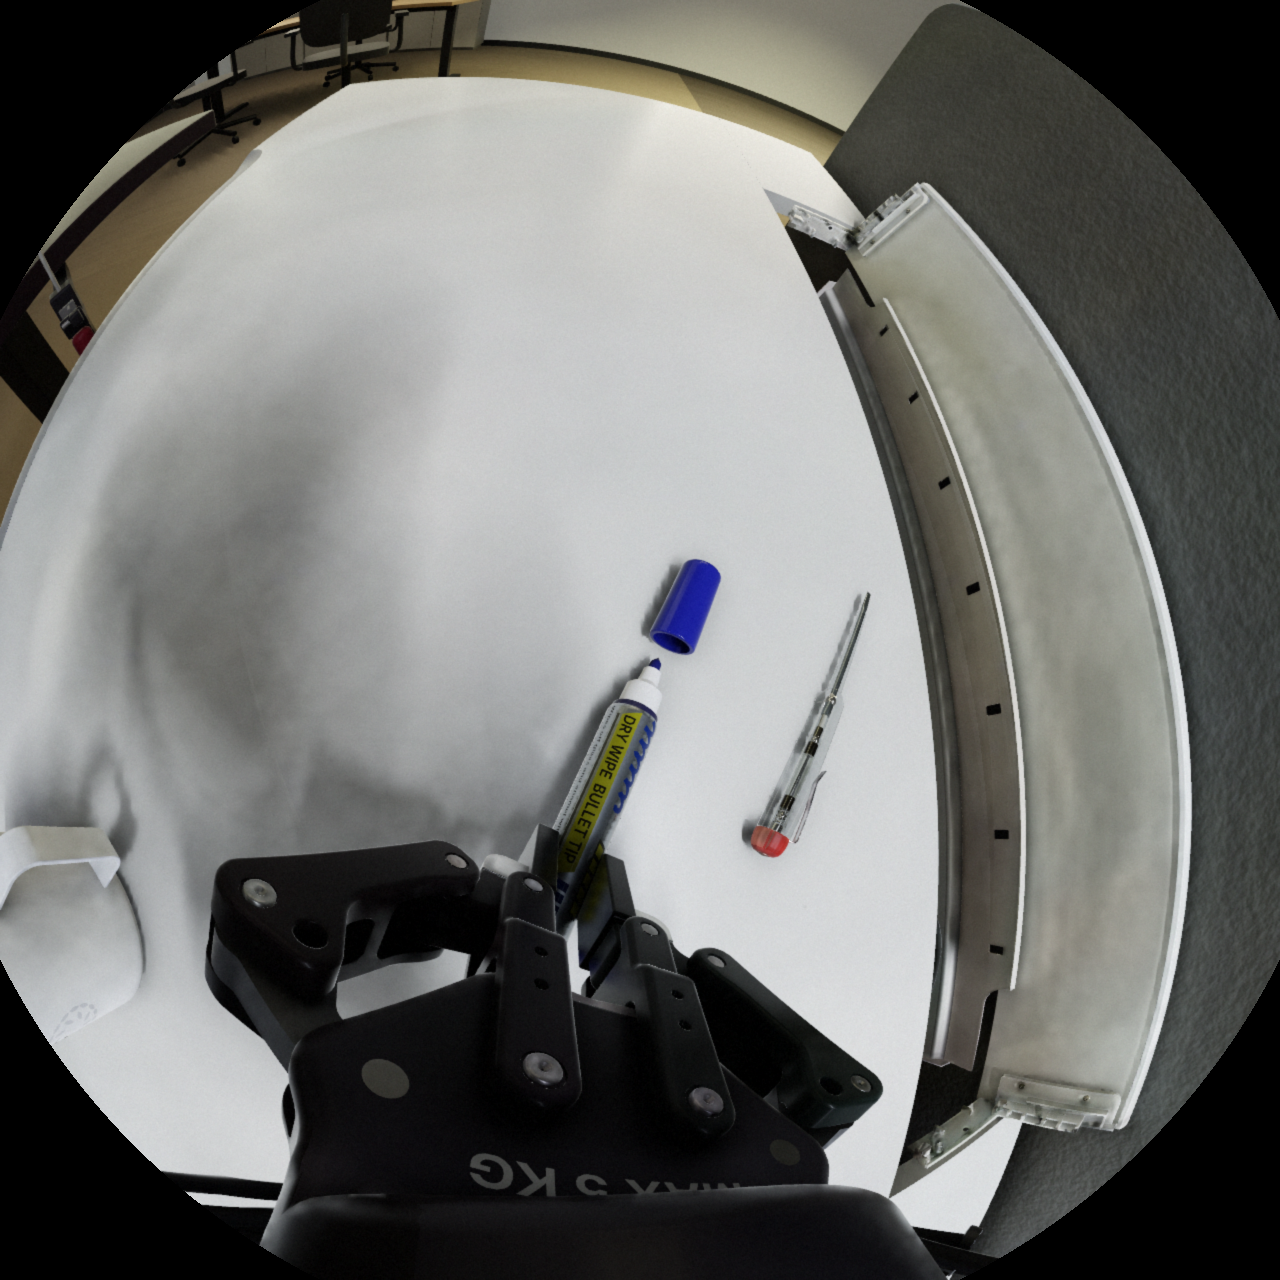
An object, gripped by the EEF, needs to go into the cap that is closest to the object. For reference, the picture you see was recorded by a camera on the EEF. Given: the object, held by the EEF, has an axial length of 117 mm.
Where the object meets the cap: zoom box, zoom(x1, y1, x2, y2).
zoom(600, 610, 730, 740)
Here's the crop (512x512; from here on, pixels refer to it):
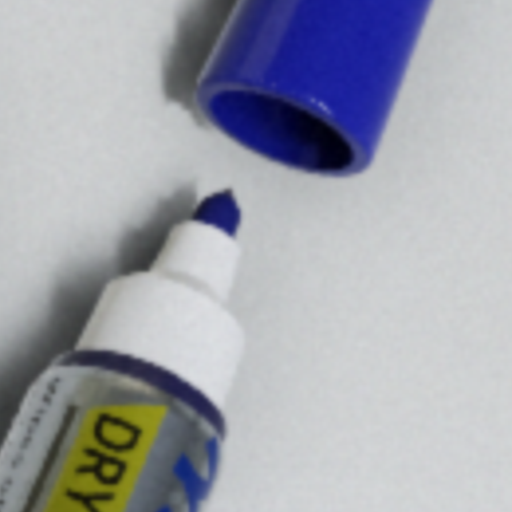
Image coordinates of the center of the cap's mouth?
x=281, y=131
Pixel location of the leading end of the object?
x=230, y=186
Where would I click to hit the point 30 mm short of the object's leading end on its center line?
x=120, y=444
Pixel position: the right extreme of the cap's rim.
x=352, y=162
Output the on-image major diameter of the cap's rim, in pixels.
154 px
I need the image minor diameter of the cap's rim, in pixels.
56 px
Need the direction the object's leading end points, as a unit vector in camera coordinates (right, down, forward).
[0.36, -0.77, 0.53]
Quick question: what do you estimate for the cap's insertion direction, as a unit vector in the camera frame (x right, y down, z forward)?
[0.39, -0.85, 0.34]
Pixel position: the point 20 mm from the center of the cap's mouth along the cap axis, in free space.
x=203, y=309
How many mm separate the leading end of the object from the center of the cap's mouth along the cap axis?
6.8 mm
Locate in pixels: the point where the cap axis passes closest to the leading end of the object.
x=255, y=190
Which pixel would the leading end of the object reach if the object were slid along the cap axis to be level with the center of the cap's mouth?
x=256, y=127
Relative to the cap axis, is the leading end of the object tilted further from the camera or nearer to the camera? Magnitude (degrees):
Further, 12°
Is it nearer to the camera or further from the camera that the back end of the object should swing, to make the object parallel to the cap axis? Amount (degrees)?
Further, 12°
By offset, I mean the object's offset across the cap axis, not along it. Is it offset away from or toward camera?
Away
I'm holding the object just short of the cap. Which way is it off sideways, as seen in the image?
Left.
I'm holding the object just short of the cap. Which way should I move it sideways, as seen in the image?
Right.
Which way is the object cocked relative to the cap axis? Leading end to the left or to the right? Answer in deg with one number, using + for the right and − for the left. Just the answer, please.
-1
